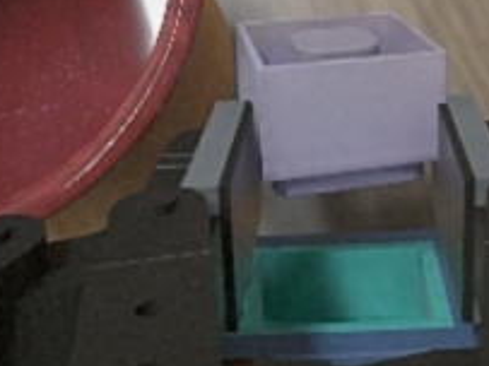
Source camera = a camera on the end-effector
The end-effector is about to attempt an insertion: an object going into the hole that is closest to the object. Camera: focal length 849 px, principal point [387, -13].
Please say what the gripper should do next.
Tilt the object's tail end 8° away from the viewer, pivoting on its leading end. Roll it 14° clockwise, as seen from its tail end. Then guide it straight in.
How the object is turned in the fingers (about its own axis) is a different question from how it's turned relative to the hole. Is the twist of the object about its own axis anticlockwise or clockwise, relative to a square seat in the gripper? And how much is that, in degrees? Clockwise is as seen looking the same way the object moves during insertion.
Anticlockwise, 13°
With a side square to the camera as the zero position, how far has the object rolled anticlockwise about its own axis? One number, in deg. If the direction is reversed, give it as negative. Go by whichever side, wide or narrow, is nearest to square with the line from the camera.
12
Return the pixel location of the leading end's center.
[337, 160]
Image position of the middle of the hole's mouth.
[339, 282]
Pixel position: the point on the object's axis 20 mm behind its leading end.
[334, 56]
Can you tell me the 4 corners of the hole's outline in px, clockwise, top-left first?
[260, 253], [419, 247], [434, 319], [239, 326]
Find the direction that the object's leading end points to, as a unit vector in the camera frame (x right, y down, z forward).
[0.01, 0.98, 0.20]
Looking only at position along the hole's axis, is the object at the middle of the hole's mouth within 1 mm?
No
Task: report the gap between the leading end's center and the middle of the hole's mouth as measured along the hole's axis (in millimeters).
23.3 mm
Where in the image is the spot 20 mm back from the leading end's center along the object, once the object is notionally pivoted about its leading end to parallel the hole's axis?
[334, 53]
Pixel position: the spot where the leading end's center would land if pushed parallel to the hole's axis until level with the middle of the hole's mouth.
[340, 282]
